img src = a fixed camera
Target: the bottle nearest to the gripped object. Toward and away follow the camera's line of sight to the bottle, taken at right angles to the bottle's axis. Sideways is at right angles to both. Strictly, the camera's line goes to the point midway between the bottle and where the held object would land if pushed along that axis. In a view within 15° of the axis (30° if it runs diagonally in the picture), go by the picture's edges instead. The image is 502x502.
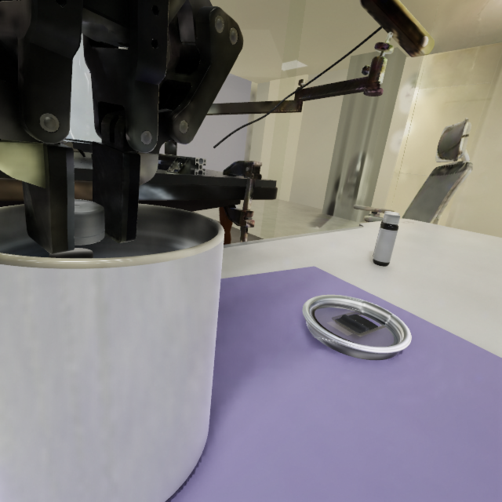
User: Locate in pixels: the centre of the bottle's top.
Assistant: [71, 253]
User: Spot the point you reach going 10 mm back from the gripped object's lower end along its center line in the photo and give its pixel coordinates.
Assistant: [76, 213]
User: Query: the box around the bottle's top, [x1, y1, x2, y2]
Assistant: [48, 247, 93, 260]
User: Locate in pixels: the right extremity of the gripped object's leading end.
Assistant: [104, 235]
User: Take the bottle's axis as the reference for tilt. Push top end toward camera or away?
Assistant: away
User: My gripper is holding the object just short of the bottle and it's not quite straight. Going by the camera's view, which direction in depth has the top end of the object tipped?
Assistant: Toward the camera
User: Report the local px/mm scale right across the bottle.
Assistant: 2.8
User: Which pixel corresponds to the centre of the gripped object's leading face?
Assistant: [76, 235]
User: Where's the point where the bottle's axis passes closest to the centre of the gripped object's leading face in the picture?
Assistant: [70, 237]
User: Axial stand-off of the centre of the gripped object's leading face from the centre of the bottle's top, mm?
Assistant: 7.4 mm
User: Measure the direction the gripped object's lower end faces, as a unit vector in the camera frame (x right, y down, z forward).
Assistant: [-0.20, 0.91, 0.36]
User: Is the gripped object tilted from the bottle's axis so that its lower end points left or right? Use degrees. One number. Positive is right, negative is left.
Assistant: -2
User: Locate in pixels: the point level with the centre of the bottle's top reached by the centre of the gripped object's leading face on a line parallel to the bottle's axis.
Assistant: [77, 252]
